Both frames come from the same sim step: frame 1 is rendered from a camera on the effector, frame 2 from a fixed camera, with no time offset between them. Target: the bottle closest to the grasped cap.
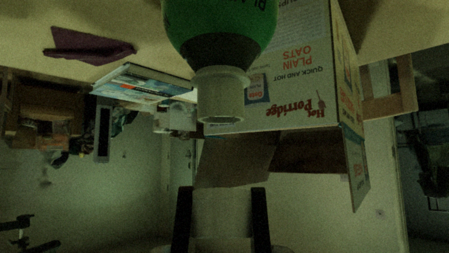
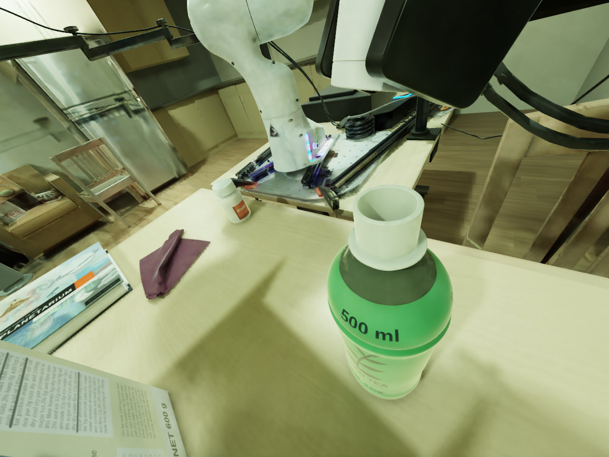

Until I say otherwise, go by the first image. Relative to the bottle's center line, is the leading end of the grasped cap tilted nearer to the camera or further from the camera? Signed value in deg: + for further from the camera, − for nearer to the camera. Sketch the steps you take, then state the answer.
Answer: If it were straight, the grasped cap would be seen about 98° from end-on
It's seen about 82° from end-on
Its rear end leans 98 - 82 = 16° nearer to the camera, so its leading end points further from the camera
=> +16
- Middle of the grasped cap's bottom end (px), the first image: (222, 192)
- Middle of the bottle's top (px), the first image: (220, 120)
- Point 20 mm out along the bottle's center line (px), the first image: (221, 158)
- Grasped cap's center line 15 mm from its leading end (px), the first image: (221, 224)
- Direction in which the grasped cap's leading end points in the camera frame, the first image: [0.00, -0.92, 0.40]
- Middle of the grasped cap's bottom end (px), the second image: (390, 87)
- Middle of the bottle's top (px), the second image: (386, 202)
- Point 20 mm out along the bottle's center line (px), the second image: (387, 151)
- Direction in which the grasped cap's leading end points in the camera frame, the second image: [-0.02, 0.78, 0.63]
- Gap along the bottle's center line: 37.2 mm
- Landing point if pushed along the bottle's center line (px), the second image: (386, 202)
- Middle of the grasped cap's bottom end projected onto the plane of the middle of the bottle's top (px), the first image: (221, 120)
